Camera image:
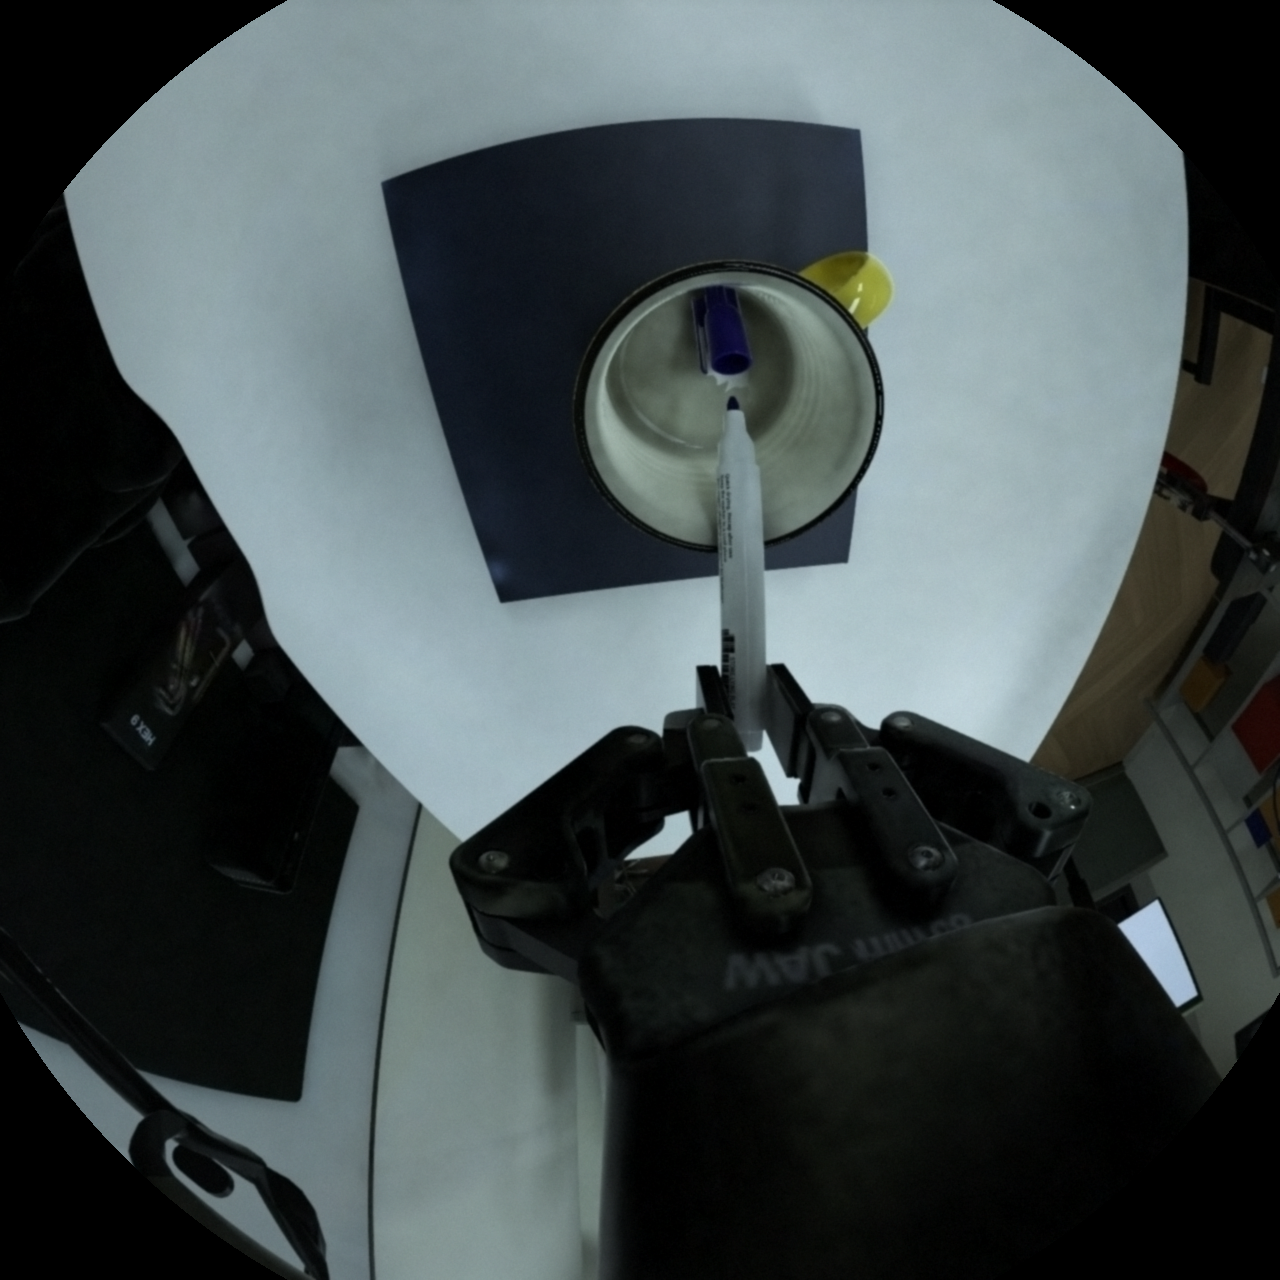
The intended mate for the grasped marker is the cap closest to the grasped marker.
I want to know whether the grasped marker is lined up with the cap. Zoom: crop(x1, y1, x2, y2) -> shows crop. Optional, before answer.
crop(650, 320, 810, 480)
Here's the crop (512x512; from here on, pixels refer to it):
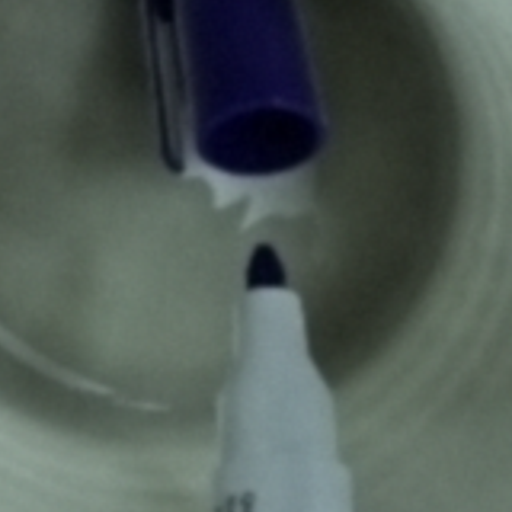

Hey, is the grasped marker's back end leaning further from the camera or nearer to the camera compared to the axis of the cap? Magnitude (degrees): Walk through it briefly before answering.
Leading end at (263, 243)
30 mm back along its center line: (280, 490)
If it were straight, that would be at (299, 482)
The difference has a component of 7.2 px further from the camera
At about 3.79 px/mm, that's 7.2 / 3.79 = 1.9 mm
Its back end leans asin(1.9 / 30) = 4° that way, so its leading end points nearer to the camera
So: further, 4°

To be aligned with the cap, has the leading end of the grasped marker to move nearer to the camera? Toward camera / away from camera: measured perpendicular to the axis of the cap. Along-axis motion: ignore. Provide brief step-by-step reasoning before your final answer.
Leading end at (263, 243), cap at (261, 141)
Gap along the axis ≈ 16.9 mm
Pushed straight in, it lands at (243, 126)
Its miss has a component of 17.2 px nearer to the camera
Scale that way ≈ 4.88 px/mm
Offset = 17.2 / 4.88 = 3.5 mm
So: no

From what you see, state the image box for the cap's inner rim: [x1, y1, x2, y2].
[206, 108, 317, 172]

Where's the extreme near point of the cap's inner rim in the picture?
(256, 108)

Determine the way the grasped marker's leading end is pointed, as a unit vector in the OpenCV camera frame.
[-0.01, -1.00, 0.02]
